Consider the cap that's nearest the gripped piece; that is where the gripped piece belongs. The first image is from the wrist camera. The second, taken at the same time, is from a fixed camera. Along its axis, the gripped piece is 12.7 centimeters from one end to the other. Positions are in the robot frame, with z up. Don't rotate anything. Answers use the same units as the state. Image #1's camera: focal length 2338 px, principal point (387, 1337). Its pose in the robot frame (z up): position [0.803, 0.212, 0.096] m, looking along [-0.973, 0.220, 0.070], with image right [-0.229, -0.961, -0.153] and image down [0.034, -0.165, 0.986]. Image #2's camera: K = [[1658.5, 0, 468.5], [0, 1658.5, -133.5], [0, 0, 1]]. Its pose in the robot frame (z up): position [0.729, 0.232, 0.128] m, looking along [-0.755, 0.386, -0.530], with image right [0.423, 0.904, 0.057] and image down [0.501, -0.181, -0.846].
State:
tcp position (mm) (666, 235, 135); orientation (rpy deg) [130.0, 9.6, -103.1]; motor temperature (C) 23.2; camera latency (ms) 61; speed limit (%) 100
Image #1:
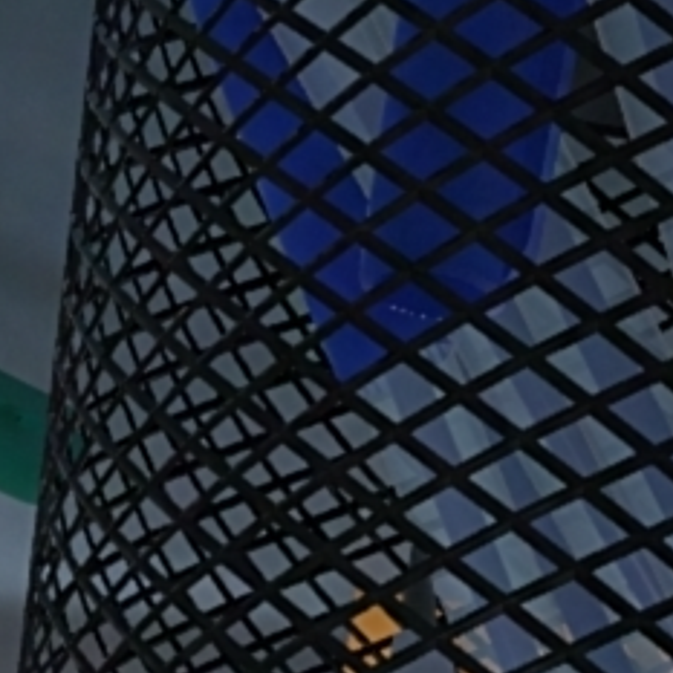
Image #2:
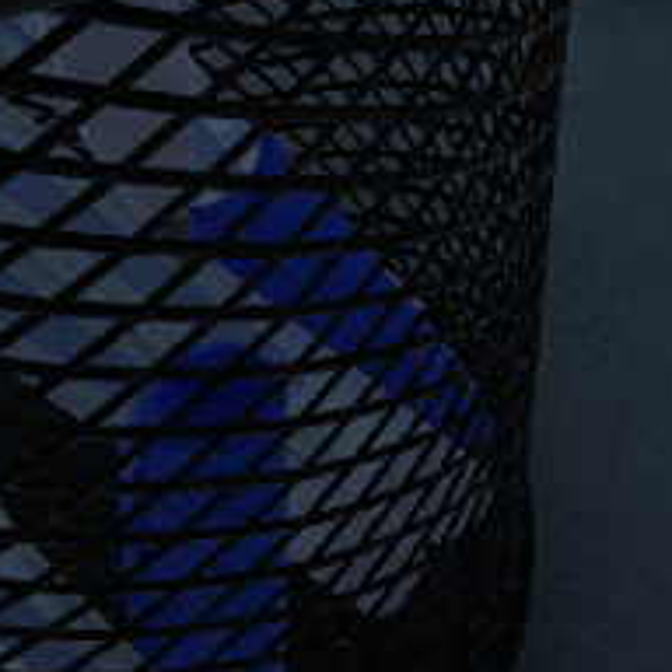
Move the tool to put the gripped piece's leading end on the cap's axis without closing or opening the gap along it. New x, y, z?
(662, 238, 135)
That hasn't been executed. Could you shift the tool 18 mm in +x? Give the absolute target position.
(684, 235, 135)
